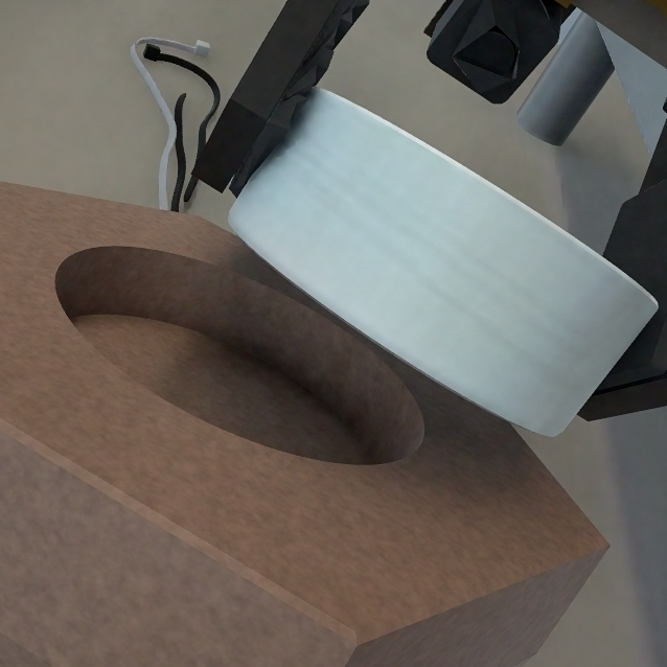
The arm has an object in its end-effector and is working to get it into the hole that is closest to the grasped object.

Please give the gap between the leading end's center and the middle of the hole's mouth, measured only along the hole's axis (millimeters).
14.5 mm

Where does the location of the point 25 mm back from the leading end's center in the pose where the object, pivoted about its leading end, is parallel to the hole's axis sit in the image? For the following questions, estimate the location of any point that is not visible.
[453, 197]

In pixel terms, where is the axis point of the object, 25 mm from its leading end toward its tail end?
[467, 204]

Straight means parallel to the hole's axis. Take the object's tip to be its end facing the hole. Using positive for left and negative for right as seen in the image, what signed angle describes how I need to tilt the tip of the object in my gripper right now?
-7°

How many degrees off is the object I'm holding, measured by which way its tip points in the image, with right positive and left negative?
-7°

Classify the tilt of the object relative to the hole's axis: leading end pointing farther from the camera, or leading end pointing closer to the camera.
closer

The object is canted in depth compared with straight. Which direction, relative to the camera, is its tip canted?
Toward the camera

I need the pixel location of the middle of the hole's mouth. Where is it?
[246, 340]

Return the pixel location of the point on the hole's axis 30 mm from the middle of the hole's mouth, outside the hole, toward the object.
[316, 193]

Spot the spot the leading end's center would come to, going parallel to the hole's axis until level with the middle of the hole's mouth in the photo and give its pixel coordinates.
[351, 390]

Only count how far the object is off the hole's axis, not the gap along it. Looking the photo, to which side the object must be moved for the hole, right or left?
Left

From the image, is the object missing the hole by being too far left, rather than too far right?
No

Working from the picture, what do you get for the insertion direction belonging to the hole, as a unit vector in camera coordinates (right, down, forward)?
[-0.41, 0.86, 0.30]

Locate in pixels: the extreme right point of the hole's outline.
[424, 431]
